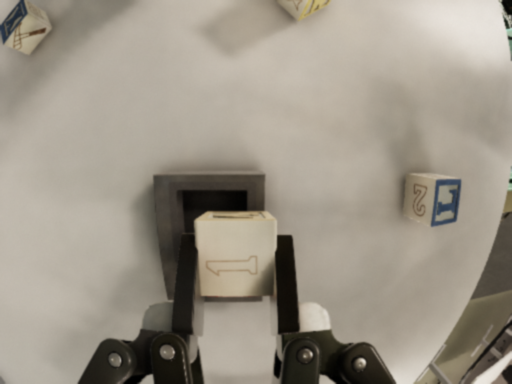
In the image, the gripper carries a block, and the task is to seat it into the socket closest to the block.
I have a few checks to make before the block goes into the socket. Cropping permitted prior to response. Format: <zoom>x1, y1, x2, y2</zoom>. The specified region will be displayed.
<zoom>120, 130, 320, 330</zoom>
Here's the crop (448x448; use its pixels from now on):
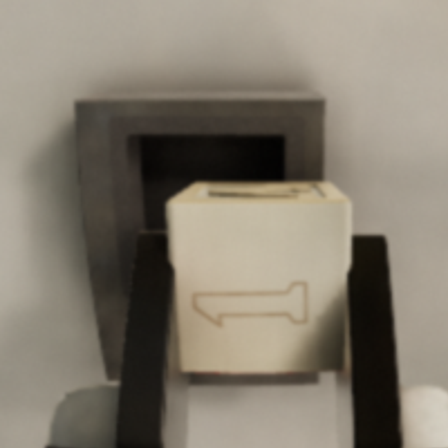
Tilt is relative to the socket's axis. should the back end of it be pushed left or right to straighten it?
right
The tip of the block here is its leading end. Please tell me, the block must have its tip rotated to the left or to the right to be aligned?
To the left.
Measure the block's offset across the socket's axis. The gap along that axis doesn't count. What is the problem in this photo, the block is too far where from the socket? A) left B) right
B
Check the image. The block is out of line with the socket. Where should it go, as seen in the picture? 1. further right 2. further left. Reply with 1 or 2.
2
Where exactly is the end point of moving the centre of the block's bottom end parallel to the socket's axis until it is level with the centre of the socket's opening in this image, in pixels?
(262,242)
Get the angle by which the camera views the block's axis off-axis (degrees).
13°
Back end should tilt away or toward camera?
away
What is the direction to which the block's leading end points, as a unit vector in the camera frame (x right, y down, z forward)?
[-0.06, -0.02, 1.00]
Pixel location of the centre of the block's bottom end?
(263,250)
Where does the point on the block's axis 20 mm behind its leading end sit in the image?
(261,275)
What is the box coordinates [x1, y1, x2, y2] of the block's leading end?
[192, 180, 331, 315]
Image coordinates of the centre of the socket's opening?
(207,213)
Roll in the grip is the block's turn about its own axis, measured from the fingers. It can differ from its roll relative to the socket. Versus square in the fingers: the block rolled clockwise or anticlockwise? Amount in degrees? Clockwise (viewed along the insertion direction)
Anticlockwise, 1°
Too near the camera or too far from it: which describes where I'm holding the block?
Too far from it.
